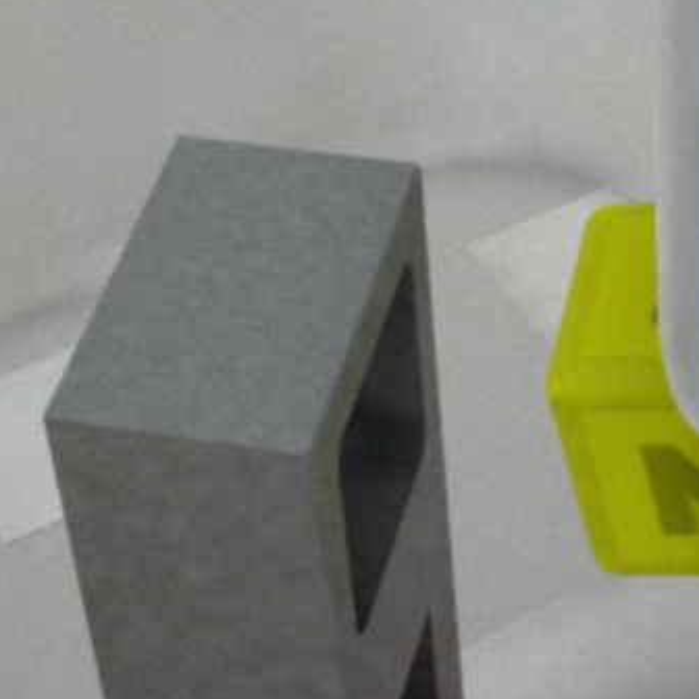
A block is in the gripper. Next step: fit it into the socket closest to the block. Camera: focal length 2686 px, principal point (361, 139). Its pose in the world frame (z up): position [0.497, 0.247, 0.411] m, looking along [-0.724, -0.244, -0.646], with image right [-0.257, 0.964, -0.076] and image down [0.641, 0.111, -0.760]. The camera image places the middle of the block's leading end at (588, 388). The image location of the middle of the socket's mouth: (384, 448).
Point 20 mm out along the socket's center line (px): (534, 469)

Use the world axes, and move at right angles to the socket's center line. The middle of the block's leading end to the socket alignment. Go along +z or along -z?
-z

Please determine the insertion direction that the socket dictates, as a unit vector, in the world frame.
[0.00, -1.00, 0.00]

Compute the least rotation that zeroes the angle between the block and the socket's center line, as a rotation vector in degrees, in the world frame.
[-10, 0, -2]

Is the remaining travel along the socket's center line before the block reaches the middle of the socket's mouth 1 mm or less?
No
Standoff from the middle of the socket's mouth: 2.77 cm
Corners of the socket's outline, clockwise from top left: (410, 249), (427, 444), (359, 648), (336, 452)
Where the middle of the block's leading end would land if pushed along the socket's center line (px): (372, 359)

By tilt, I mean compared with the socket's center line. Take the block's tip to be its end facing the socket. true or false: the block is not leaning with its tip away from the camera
false

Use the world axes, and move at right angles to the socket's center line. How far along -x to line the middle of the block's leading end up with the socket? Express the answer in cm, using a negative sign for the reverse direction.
0.11

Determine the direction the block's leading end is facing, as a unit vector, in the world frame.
[0.03, -0.98, -0.18]

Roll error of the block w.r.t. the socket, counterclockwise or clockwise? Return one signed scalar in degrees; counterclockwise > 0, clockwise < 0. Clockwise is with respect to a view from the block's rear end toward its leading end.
-1

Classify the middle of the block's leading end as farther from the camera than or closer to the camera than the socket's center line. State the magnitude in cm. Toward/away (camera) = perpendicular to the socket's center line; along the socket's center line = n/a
Closer, 1.36 cm

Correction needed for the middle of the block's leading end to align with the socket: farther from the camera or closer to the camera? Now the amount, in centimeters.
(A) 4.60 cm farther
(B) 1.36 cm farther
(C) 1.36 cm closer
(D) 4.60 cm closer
B
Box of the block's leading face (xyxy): [536, 201, 634, 579]
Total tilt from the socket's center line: 11°
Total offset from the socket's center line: 1.75 cm
